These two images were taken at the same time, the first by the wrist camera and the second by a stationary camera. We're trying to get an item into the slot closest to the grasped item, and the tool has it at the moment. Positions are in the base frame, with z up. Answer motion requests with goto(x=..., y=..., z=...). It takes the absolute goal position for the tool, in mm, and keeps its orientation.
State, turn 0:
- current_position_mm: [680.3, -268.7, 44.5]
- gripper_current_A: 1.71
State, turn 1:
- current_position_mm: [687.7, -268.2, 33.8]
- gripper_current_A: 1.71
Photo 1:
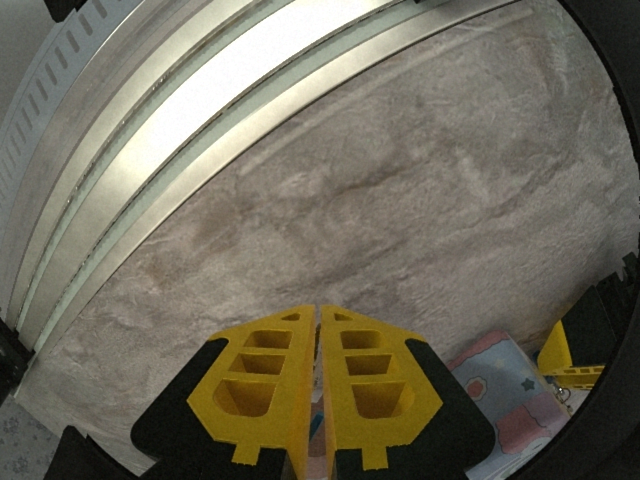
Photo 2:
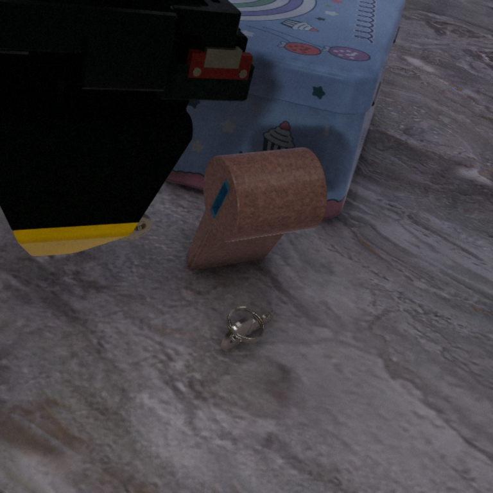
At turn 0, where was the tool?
[680.3, -268.7, 44.5]
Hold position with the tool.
goto(x=687.7, y=-268.2, z=33.8)
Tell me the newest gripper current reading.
1.71 A
